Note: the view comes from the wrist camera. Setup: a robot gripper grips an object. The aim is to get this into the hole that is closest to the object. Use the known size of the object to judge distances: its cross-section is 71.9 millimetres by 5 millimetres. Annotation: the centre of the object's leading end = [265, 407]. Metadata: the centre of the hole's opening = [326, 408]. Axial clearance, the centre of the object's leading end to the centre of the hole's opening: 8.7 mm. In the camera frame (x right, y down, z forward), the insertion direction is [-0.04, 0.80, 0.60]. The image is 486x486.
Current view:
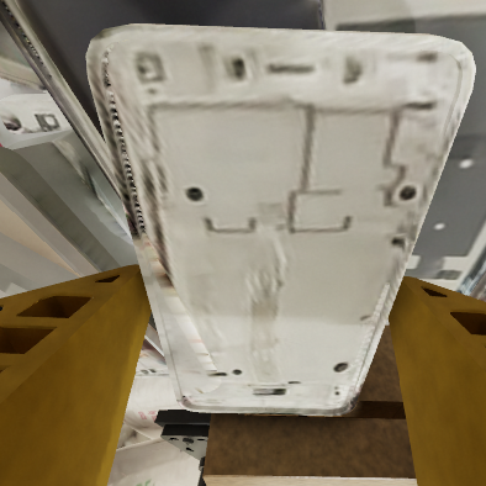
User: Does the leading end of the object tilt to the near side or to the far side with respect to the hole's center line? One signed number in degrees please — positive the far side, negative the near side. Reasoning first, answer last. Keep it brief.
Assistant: If it were straight, the object would be seen about 17° from end-on
It's seen about 23° from end-on
Its tail end leans 23 - 17 = 6° to the far side, so its leading end points to the near side
So: -6
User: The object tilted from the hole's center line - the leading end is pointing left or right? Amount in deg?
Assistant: Right, 2 degrees
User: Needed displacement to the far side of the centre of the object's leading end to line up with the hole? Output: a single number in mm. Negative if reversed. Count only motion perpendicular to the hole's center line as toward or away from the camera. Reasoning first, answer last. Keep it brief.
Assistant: Leading end at [265, 407], hole at [326, 408]
Gap along the axis ≈ 8.7 mm
Pushed straight in, it lands at [265, 414]
Its miss has a component of 29.5 px to the near side
Scale that way ≈ 2.56 px/mm
Offset = 29.5 / 2.56 = 11.5 mm
So: 11.5
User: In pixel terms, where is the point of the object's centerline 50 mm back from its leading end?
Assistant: [268, 337]
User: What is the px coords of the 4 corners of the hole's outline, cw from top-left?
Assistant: [245, 398], [405, 401], [410, 419], [244, 415]
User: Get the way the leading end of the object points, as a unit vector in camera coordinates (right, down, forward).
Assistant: [-0.03, 0.85, 0.53]
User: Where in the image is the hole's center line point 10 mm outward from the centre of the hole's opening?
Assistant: [330, 400]
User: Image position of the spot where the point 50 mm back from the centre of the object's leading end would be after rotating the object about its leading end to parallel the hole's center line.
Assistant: [269, 351]
